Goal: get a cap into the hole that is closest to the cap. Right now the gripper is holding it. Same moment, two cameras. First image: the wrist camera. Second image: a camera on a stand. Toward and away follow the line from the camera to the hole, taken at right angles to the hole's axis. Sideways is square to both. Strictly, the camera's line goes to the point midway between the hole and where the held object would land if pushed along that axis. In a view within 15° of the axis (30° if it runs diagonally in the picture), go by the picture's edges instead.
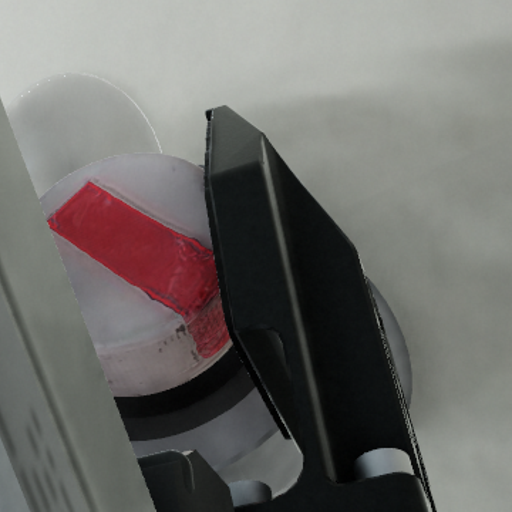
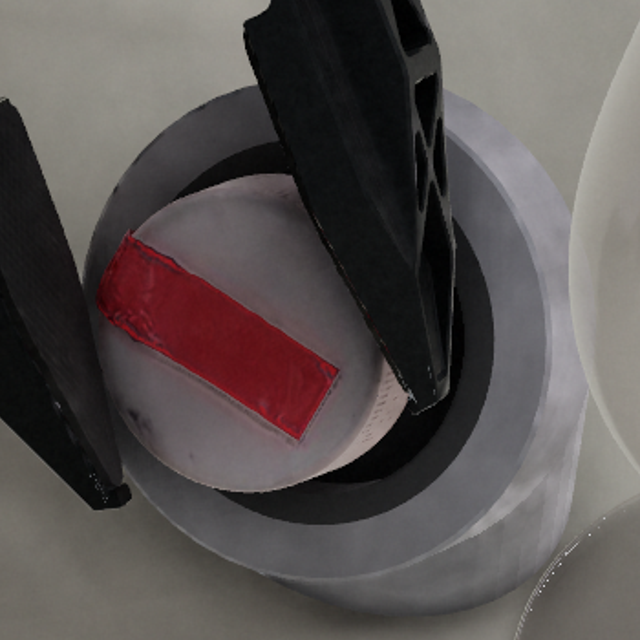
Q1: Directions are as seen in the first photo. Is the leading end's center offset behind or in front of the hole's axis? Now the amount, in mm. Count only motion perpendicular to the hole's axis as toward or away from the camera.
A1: in front, 2.0 mm

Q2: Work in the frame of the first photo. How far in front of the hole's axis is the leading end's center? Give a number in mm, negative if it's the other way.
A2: 2.0
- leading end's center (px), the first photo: (141, 291)
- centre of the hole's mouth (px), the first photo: (148, 306)
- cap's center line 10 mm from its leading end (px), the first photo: (124, 257)
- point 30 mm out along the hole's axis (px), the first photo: (96, 205)
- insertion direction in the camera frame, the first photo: [0.30, 0.62, 0.72]
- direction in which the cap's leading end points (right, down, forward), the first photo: [0.31, 0.63, 0.71]
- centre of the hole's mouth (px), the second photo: (309, 332)
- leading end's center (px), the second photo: (277, 326)
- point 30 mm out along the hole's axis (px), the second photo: (222, 360)
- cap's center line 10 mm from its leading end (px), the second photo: (249, 336)
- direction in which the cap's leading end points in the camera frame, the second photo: [0.41, -0.10, 0.91]
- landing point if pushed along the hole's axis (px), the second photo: (299, 319)
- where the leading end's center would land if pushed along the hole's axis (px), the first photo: (153, 314)
